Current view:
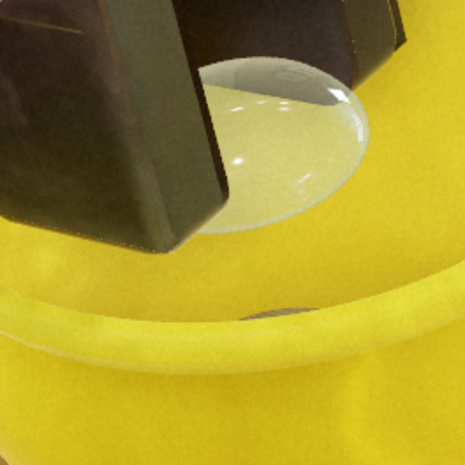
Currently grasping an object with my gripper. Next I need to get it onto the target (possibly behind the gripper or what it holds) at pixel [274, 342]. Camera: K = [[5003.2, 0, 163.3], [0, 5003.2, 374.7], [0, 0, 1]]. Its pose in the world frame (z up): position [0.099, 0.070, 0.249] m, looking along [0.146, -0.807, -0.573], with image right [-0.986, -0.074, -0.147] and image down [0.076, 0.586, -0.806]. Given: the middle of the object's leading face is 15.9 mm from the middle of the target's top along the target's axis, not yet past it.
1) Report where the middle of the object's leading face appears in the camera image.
(246, 176)

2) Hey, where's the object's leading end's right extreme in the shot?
(371, 150)

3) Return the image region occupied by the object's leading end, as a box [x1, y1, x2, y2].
[122, 108, 370, 247]

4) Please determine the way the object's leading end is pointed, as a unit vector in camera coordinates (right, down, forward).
[0.20, 0.82, 0.54]

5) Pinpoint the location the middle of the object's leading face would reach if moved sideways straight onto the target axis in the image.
(246, 178)

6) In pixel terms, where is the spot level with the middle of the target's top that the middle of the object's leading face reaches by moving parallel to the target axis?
(273, 340)

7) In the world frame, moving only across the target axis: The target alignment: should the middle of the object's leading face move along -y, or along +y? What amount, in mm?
0.2 mm +y

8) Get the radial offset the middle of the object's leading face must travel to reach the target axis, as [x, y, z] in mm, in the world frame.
[0.0, 0.2, 0.0]

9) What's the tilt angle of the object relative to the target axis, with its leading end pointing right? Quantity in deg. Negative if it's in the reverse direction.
3

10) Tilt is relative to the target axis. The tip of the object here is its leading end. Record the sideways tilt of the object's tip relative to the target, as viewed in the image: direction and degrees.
Right, 3°

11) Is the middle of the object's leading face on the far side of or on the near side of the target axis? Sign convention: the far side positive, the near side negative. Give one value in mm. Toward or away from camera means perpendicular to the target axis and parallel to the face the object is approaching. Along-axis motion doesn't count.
0.2

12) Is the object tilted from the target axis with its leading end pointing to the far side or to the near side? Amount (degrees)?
2° to the near side

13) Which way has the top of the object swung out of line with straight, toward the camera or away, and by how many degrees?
Away from the camera, 2°

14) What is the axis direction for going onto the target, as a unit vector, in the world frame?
[0.00, 0.00, -1.00]
